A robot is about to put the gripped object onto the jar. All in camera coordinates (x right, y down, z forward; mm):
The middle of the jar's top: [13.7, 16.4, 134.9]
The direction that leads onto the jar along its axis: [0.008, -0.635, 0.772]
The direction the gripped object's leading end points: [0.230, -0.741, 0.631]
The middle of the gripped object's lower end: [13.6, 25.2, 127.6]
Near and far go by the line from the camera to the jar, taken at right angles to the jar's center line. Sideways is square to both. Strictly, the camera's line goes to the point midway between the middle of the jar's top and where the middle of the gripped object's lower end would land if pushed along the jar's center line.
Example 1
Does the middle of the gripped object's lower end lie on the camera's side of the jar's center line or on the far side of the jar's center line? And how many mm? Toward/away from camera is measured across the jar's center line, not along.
2.2 mm to the far side
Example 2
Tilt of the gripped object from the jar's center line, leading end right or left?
right
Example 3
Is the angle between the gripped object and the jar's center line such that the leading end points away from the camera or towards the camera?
towards
